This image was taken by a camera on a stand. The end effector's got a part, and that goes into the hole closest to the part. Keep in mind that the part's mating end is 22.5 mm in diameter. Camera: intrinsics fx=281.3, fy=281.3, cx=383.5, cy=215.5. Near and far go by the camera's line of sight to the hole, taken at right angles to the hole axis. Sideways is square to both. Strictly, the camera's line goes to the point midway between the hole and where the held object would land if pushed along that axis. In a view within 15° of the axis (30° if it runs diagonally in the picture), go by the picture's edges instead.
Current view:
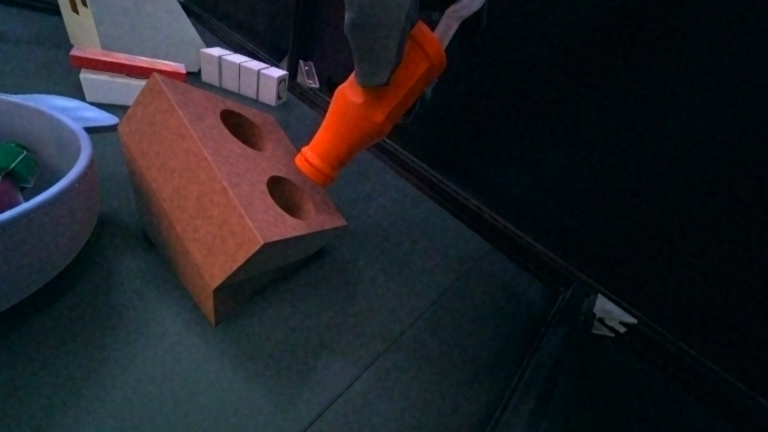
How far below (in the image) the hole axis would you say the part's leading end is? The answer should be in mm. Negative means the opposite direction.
-1.8
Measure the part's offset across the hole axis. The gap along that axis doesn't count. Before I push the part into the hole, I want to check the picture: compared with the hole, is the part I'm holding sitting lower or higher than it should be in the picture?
higher
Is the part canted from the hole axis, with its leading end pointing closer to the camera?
yes
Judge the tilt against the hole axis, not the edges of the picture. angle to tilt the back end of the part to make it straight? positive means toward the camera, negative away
+9°
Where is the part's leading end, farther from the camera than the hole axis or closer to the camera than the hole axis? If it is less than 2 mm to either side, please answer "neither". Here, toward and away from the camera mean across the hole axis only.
neither
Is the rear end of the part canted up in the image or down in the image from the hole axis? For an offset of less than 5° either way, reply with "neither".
up
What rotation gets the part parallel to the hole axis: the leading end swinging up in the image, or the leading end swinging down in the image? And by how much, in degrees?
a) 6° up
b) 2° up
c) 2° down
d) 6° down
a
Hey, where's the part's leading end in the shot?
[311, 173]
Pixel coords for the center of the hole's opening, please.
[292, 197]
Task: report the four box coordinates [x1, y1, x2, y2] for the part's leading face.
[293, 159, 328, 188]
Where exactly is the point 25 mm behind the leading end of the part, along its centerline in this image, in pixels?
[346, 132]
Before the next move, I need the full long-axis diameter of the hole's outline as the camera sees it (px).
60
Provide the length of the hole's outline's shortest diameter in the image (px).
29
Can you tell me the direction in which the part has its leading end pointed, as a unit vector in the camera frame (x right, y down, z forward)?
[-0.67, 0.71, 0.19]
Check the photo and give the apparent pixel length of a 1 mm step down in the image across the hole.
2.1
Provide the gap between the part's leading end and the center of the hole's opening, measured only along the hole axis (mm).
16.9
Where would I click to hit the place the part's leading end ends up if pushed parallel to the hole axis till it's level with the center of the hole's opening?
[288, 195]
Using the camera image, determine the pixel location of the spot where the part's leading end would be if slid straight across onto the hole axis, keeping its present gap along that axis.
[315, 176]
